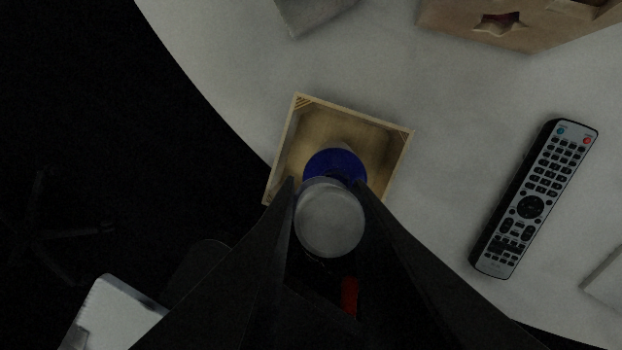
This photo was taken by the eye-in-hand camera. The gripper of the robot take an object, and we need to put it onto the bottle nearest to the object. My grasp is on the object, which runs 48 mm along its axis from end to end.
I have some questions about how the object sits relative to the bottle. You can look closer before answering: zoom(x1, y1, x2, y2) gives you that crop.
zoom(240, 160, 420, 340)
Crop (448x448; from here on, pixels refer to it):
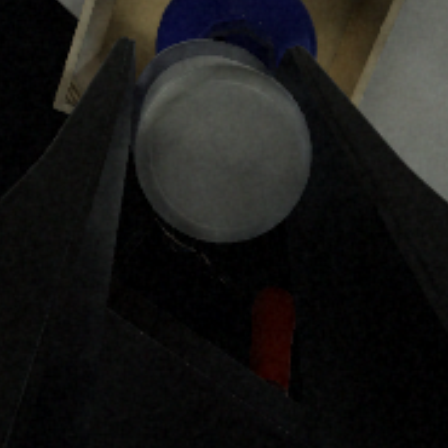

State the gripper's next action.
Tilt the object's back end 7° left and 11° down in the image, pivoting on its leading end. Move the object 7.1 mm right. Then slide it straight on.
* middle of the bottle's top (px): (235, 69)
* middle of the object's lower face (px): (200, 109)
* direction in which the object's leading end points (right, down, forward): [-0.03, 0.01, 1.00]
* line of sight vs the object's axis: 8°

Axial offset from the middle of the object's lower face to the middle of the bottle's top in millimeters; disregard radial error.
Hard to tell from nearly end-on: roughly 35 to 52 mm. A side view would settle it.
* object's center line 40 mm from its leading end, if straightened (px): (183, 200)
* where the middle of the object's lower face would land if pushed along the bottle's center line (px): (208, 65)
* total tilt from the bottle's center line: 14°
